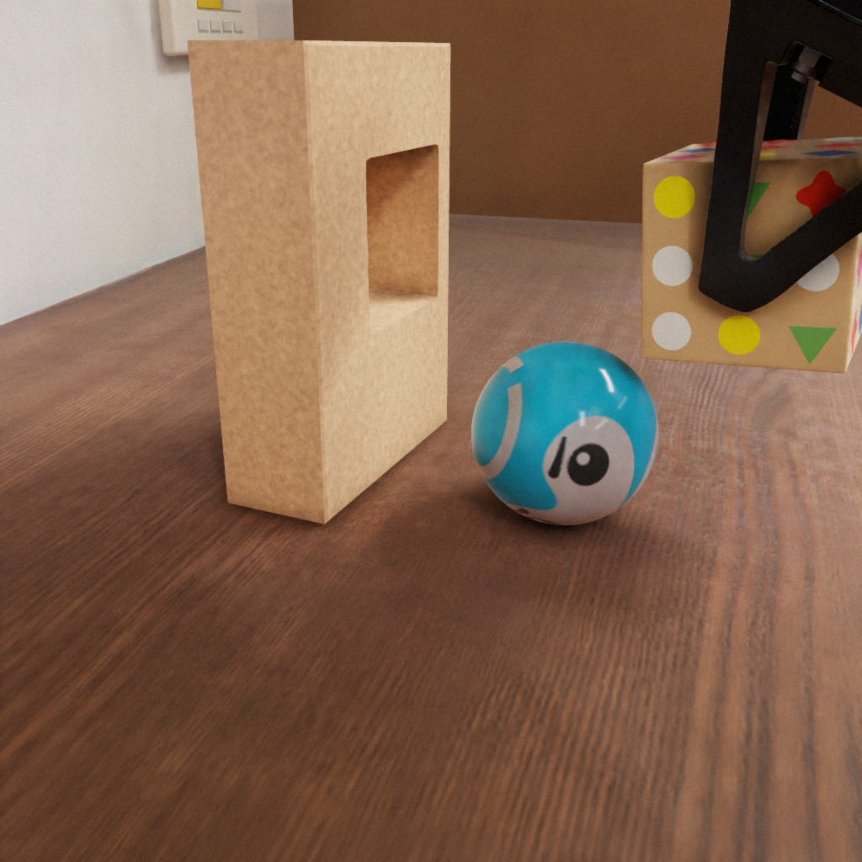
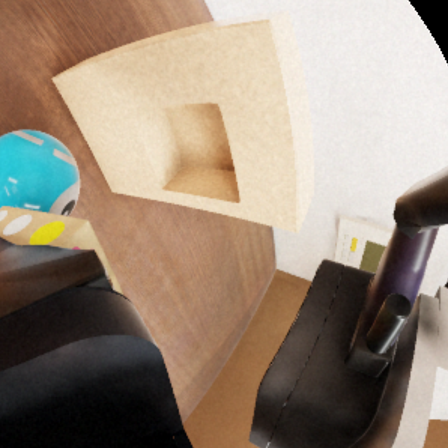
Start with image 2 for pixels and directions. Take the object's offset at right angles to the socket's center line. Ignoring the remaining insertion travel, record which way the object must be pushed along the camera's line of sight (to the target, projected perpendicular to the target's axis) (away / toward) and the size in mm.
Away, 5.4 mm
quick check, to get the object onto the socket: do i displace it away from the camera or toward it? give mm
away from the camera, 5.4 mm
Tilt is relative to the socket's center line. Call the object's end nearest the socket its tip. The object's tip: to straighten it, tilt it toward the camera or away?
Toward, by 6°.
